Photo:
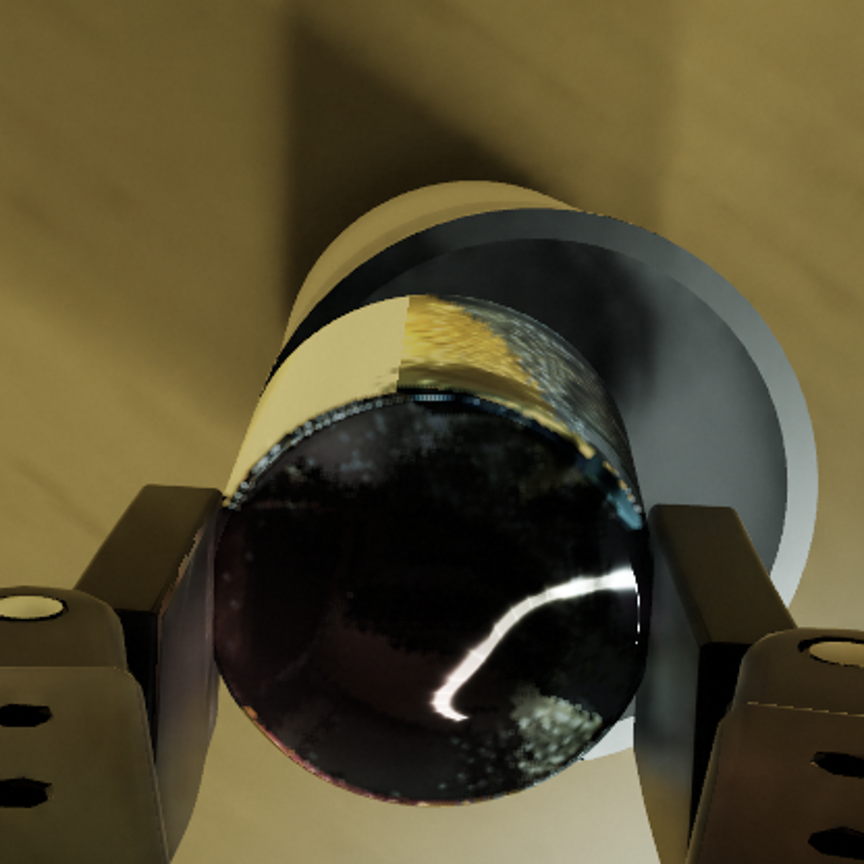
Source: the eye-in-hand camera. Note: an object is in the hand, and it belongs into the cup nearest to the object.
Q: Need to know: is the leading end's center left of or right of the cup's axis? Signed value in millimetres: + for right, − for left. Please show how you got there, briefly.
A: Leading end at [435, 479], cup at [528, 493]
Gap along the axis ≈ 8.8 mm
Pushed straight in, it lands at [430, 460]
Its miss has a component of 97.9 px left
Scale that way ≈ 9.94 px/mm
Offset = 97.9 / 9.94 = 9.8 mm
Final answer: -9.8
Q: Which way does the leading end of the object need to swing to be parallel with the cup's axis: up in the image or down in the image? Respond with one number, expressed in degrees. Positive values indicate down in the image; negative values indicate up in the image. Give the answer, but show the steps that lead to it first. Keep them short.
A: Leading end at [435, 479]
30 mm back along its center line: [427, 614]
If it were straight, that would be at [456, 562]
The difference has a component of 53.7 px down in the image
At about 11.99 px/mm, that's 53.7 / 11.99 = 4.5 mm
Its back end leans asin(4.5 / 30) = 9° that way, so its leading end points up in the image
Final answer: +9
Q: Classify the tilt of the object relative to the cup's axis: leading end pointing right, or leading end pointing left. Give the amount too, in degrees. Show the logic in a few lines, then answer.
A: Leading end at [435, 479]
30 mm back along its center line: [427, 614]
If it were straight, that would be at [456, 562]
The difference has a component of 27.6 px left
At about 12.44 px/mm, that's 27.6 / 12.44 = 2.2 mm
Its back end leans asin(2.2 / 30) = 4° that way, so its leading end points right
Final answer: Right, 4°
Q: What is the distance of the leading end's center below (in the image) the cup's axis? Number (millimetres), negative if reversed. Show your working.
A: Leading end at [435, 479], cup at [528, 493]
Gap along the axis ≈ 8.8 mm
Pushed straight in, it lands at [430, 460]
Its miss has a component of 32.8 px up in the image
Scale that way ≈ 9.68 px/mm
Offset = 32.8 / 9.68 = 3.4 mm
Final answer: -3.4
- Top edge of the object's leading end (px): [438, 292]
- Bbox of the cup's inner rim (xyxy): [275, 239, 786, 734]
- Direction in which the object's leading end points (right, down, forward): [0.11, -0.32, 0.94]
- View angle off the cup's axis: 15°
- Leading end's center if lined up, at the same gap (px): [537, 514]
